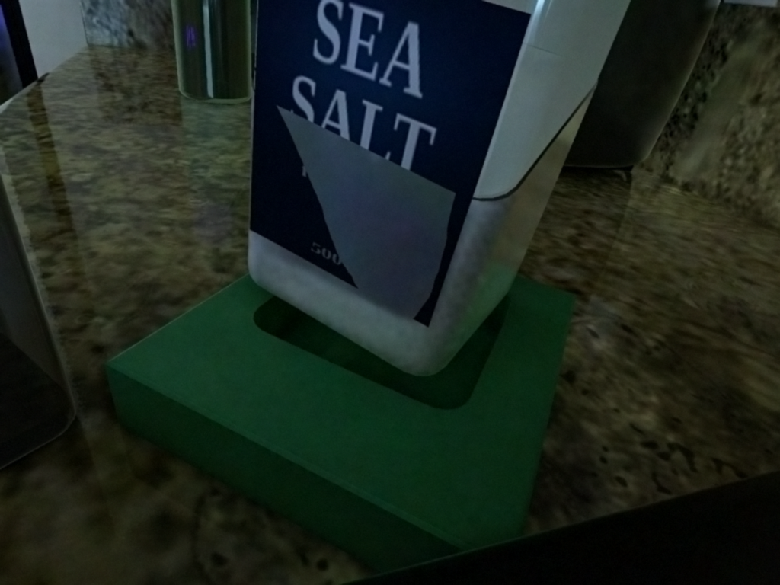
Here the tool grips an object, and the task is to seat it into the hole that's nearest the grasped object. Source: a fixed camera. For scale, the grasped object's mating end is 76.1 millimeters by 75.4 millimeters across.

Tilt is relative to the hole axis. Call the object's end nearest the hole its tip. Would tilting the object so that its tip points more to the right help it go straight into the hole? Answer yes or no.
yes
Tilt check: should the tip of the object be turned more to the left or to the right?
right
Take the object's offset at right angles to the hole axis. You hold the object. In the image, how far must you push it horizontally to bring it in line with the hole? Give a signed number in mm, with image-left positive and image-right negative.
-3.7 mm
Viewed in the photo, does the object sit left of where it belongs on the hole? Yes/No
Yes
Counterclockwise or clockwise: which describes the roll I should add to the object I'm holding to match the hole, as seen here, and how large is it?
Counterclockwise, 6.8°.
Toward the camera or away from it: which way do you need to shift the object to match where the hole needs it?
Toward
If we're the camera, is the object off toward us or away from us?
away from us
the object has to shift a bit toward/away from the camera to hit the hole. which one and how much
toward, 2.7 mm
